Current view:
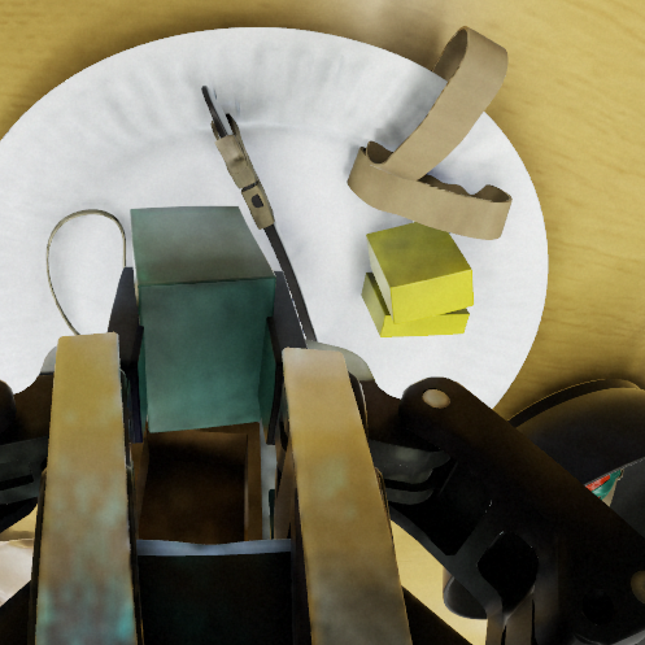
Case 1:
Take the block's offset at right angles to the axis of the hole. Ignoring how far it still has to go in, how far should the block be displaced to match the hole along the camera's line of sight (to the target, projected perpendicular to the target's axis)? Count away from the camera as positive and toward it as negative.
-22.4 mm
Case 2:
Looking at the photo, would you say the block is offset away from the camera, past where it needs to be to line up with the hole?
Yes
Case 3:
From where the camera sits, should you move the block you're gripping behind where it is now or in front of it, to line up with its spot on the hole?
In front
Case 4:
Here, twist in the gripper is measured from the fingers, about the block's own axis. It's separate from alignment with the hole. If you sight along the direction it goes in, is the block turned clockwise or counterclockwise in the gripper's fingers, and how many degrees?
Counterclockwise, 8 degrees
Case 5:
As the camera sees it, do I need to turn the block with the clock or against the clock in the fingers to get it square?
with
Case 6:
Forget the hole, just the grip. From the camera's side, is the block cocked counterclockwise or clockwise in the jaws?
counterclockwise
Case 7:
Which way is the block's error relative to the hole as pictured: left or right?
Right
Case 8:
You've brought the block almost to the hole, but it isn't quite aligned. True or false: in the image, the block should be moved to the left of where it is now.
True
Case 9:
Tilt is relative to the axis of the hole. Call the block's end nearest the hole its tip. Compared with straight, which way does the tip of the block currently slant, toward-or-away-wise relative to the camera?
Toward the camera
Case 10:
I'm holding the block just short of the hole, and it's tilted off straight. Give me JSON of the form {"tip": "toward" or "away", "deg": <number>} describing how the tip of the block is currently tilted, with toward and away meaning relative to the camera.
{"tip": "toward", "deg": 4}
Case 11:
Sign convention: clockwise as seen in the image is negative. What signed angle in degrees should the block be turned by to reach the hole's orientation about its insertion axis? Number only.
-12
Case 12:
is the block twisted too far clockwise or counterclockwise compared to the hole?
counterclockwise
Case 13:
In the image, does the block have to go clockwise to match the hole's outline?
Yes.
